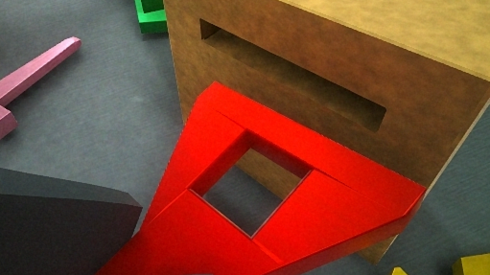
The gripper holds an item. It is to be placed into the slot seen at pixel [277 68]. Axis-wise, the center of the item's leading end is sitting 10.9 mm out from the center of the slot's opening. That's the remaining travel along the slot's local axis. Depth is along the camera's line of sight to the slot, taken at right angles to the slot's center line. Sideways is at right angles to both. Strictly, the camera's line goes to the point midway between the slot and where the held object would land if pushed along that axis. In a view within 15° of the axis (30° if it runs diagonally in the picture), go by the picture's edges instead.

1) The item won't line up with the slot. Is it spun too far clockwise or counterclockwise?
It's spun 6° too far counterclockwise.
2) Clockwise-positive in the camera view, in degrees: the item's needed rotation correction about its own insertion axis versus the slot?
6°
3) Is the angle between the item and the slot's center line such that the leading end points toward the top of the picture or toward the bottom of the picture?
up
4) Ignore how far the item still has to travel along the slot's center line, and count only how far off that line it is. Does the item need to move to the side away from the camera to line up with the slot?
Yes
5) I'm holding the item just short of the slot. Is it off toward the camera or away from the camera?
It's off toward the camera.
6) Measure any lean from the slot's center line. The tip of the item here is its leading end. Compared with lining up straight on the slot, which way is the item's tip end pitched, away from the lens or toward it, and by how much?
Toward the lens, 6°
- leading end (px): [301, 133]
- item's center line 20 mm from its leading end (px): [250, 186]
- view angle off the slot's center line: 51°
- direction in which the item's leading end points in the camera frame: [0.71, -0.64, 0.31]
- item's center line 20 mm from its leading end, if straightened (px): [250, 181]
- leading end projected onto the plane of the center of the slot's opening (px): [325, 109]
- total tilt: 7°
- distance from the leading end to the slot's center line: 0.017 m
